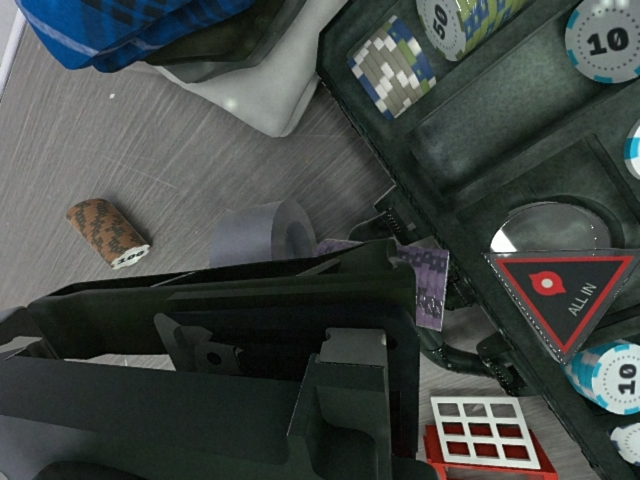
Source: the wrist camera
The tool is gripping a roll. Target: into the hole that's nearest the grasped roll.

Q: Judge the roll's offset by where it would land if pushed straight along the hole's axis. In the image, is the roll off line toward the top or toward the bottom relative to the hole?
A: Toward the bottom
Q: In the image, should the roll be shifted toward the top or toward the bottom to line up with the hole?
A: Toward the top
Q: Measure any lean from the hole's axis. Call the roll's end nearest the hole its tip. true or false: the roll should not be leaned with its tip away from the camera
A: true
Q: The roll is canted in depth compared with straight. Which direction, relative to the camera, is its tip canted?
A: Away from the camera
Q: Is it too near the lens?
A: No
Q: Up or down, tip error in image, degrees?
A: Up 12.9°
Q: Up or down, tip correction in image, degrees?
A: Down 12.9°
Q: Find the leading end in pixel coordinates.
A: x=325, y=269
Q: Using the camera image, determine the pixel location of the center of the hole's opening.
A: x=300, y=255
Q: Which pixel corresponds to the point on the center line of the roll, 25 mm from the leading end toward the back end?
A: x=363, y=275
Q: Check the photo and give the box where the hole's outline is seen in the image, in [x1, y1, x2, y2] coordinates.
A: [284, 220, 313, 291]
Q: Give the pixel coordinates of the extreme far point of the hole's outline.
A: x=312, y=255
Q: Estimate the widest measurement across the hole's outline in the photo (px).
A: 72
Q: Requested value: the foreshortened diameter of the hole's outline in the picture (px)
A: 28
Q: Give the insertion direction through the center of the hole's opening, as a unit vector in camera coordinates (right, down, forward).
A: [-0.94, 0.13, 0.30]
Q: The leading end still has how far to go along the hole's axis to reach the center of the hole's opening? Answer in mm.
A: 12 mm
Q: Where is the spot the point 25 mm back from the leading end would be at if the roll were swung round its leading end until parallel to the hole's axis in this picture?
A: x=365, y=265
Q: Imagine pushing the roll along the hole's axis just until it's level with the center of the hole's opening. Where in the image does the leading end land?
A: x=308, y=271
